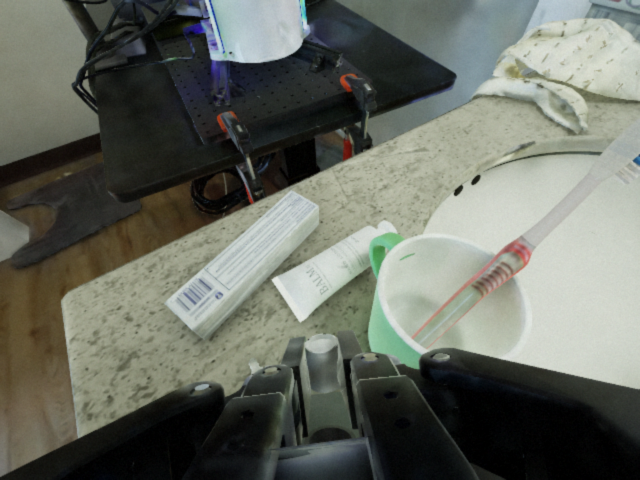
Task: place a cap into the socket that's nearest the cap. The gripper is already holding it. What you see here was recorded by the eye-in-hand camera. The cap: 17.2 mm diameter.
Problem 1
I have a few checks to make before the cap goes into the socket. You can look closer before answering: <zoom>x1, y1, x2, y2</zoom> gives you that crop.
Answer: <zoom>180, 230, 430, 480</zoom>
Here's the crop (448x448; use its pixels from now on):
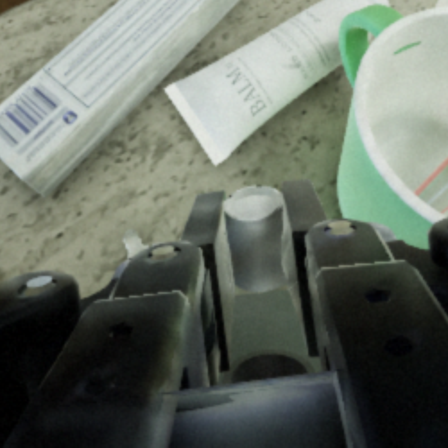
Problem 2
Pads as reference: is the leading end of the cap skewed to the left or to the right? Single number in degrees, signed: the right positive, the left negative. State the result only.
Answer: +1
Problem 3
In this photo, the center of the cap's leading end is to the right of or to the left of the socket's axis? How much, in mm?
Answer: Right, 0.4 mm
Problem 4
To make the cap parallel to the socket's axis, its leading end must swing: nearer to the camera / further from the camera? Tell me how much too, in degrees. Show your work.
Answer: Leading end at (263, 267)
10 mm back along its center line: (258, 230)
If it were straight, that would be at (261, 224)
The difference has a component of 3.9 px nearer to the camera
At about 1.49 px/mm, that's 3.9 / 1.49 = 2.6 mm
Its rear end leans asin(2.6 / 10) = 15° that way, so its leading end points further from the camera
Final answer: Nearer, 15 degrees
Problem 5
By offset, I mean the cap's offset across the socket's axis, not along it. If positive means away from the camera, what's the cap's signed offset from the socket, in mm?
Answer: -12.9 mm
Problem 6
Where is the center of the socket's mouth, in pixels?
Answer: (269, 377)
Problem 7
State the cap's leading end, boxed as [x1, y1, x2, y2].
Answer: [227, 244, 299, 294]
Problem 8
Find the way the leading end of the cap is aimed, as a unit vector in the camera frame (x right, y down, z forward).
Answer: [0.14, 0.97, 0.22]
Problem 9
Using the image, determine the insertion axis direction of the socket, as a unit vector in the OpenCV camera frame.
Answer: [0.06, 1.00, -0.05]
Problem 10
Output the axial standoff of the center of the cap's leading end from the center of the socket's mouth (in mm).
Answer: 33.2 mm
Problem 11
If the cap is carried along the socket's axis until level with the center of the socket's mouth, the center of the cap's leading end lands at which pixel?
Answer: (273, 411)
